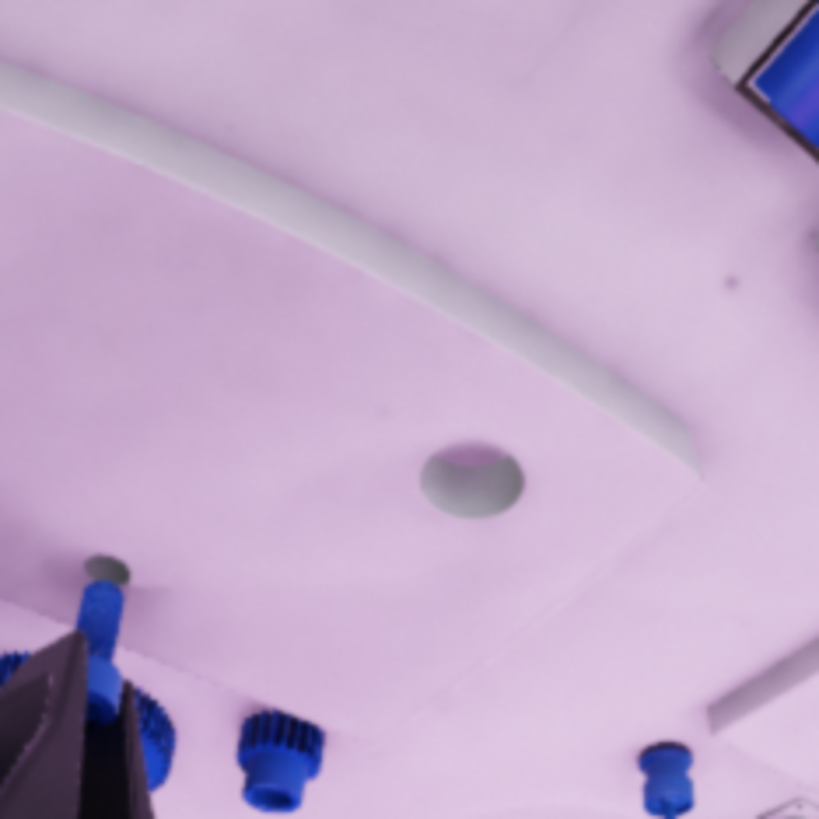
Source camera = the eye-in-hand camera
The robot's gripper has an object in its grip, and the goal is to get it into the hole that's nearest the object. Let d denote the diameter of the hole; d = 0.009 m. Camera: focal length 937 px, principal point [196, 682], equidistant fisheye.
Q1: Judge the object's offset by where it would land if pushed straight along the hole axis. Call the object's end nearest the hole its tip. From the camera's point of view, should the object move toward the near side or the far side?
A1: Toward the near side.
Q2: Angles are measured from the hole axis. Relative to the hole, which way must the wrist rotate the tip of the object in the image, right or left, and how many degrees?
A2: Right, 5 degrees
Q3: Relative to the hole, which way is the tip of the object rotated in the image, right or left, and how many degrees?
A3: Left, 5 degrees
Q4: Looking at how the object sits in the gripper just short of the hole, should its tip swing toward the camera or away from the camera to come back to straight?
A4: Its tip should swing 6° toward the camera.
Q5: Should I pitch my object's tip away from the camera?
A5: No.
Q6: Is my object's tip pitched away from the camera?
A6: Yes.
